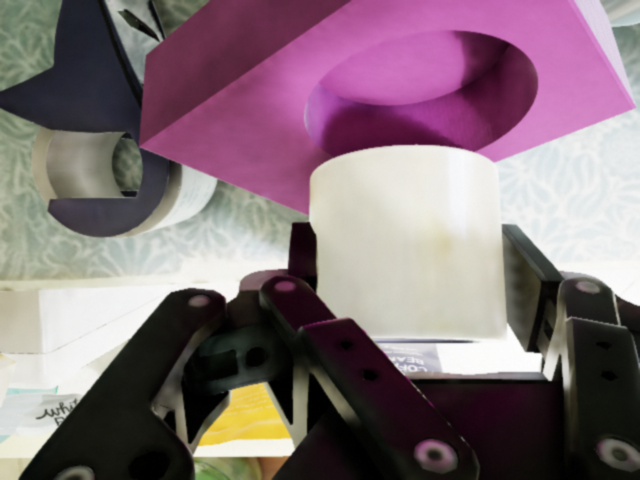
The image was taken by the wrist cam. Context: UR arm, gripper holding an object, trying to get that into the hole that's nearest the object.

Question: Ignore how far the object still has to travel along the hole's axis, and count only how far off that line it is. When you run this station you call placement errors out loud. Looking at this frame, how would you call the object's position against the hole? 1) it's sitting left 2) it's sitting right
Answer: 1

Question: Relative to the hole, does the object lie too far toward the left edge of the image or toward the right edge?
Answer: It lies too far toward the left edge.

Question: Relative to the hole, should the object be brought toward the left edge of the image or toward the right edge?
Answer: It should be brought toward the right edge.

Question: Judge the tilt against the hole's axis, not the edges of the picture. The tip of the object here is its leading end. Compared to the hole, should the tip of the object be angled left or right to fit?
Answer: Left.

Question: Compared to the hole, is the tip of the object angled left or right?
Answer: Right.

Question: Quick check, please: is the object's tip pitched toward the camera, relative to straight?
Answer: Yes

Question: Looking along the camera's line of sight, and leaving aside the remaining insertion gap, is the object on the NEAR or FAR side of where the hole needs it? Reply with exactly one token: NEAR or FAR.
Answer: FAR
